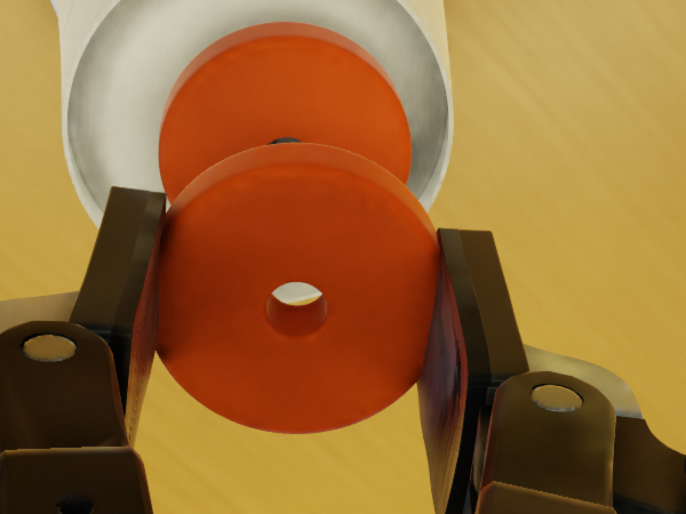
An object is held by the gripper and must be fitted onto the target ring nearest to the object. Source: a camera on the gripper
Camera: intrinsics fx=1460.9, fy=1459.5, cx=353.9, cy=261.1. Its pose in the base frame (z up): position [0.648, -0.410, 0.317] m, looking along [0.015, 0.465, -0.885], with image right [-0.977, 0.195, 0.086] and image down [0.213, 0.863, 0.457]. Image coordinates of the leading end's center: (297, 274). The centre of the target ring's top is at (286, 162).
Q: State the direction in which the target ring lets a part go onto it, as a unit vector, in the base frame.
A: [0.00, 0.00, -1.00]
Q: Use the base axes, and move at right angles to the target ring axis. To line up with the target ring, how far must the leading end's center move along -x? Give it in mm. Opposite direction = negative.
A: 0
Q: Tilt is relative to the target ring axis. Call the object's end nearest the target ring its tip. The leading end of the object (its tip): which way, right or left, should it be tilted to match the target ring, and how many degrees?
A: Left, 3°
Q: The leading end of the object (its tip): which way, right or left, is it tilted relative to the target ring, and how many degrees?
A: Right, 3°
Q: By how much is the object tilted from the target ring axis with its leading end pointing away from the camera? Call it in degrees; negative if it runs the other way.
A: 1
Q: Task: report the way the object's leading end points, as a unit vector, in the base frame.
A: [-0.06, 0.03, -1.00]
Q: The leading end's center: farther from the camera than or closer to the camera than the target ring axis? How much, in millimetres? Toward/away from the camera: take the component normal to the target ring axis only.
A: Farther, 2 mm
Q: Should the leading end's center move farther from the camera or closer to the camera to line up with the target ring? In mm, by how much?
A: Closer, 2 mm
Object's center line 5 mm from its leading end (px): (297, 292)
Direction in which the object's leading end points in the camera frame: [-0.03, -0.45, 0.89]
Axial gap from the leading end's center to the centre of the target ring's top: 32 mm
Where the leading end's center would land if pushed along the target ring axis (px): (286, 174)
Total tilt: 4°
